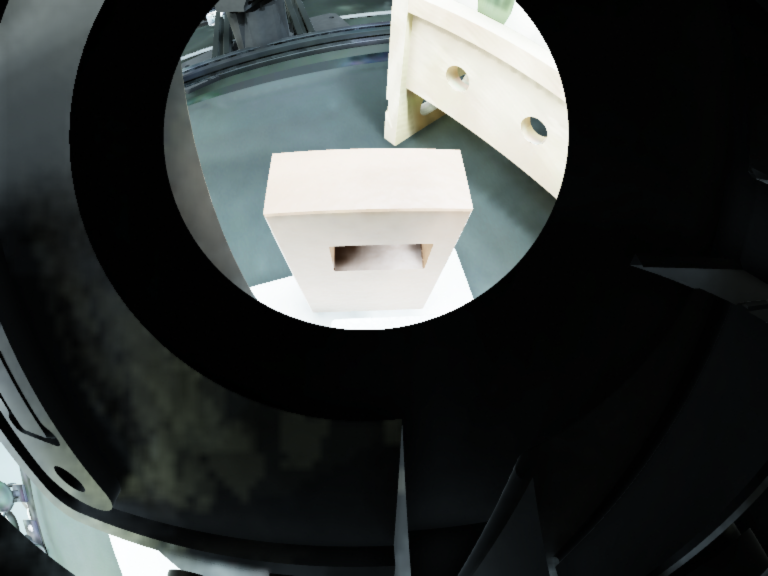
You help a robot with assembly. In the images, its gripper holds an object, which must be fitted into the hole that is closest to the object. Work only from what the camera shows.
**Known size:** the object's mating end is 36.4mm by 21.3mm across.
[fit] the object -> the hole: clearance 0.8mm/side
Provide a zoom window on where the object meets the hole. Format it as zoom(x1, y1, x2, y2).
zoom(290, 190, 500, 400)
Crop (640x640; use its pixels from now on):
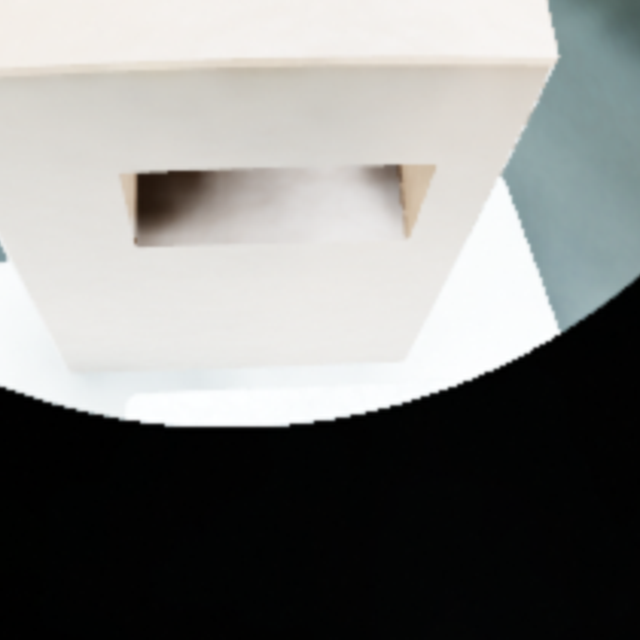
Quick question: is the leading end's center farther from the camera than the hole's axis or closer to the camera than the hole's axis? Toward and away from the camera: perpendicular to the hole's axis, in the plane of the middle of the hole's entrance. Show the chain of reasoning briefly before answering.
Leading end at (291, 421), hole at (276, 208)
Gap along the axis ≈ 28.8 mm
Pushed straight in, it lands at (278, 196)
Its miss has a component of 11.5 px closer to the camera
Scale that way ≈ 3.38 px/mm
Offset = 11.5 / 3.38 = 3.4 mm
So: Closer
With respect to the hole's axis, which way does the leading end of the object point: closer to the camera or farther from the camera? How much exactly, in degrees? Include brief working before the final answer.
If it were straight, the object would be seen about 76° from end-on
It's seen about 69° from end-on
Its tail end leans 76 - 69 = 7° closer to the camera, so its leading end points farther from the camera
So: Farther, 7°
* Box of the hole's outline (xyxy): [118, 164, 437, 248]
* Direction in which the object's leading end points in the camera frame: [-0.06, -0.88, 0.47]
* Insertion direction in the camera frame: [-0.05, -0.94, 0.34]
